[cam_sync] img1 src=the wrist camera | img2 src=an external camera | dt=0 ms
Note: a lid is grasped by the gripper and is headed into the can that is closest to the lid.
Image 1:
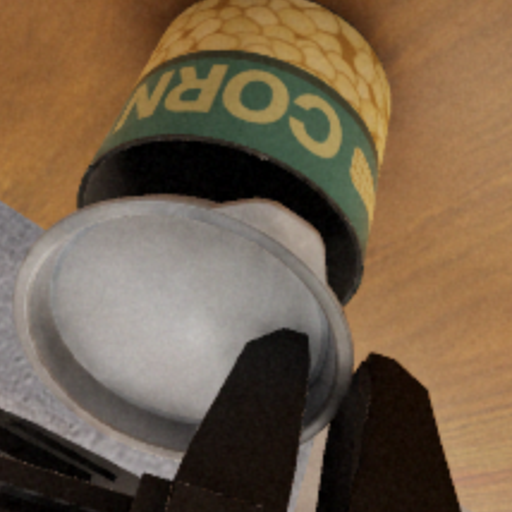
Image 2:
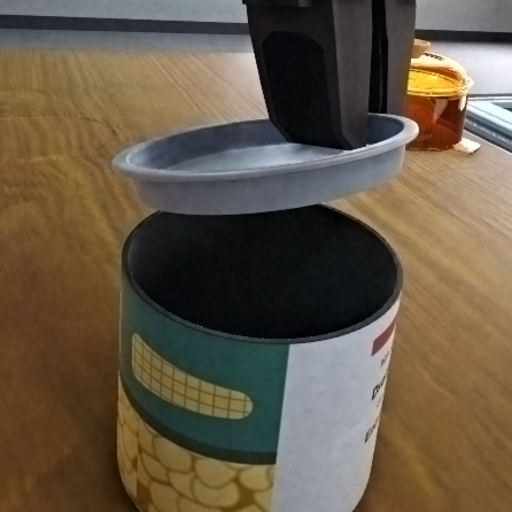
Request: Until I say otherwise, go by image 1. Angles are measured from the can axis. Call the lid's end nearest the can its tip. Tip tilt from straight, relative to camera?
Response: 15° away from the camera.
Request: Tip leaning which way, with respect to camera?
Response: Away from the camera.
